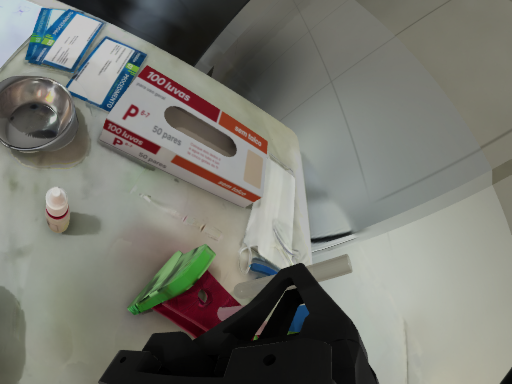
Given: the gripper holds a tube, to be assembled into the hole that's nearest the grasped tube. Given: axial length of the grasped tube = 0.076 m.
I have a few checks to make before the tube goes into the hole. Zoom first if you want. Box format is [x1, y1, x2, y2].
[180, 240, 280, 340]
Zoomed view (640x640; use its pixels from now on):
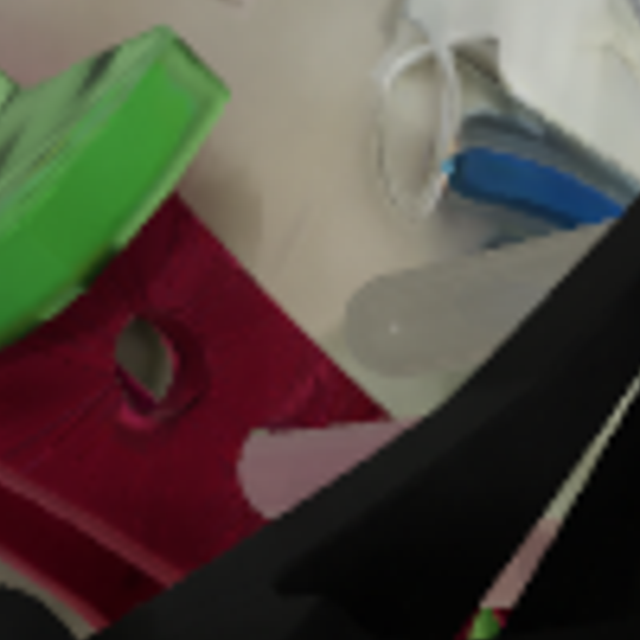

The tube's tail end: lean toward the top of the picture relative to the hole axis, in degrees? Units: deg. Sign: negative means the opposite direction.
+2

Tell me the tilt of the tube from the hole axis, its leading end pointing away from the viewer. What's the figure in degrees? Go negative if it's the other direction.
-19

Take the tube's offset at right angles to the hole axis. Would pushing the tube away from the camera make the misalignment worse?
Yes

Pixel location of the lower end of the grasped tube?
(353, 334)

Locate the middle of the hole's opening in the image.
(163, 362)

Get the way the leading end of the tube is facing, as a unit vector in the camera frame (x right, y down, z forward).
[-0.85, 0.36, 0.39]

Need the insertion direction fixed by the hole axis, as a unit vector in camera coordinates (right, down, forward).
[-0.65, 0.40, 0.65]

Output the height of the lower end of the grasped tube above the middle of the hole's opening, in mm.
31.3 mm

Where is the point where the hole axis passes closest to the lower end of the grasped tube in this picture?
(315, 340)

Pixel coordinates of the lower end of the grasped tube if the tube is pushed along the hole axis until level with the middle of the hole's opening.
(198, 358)
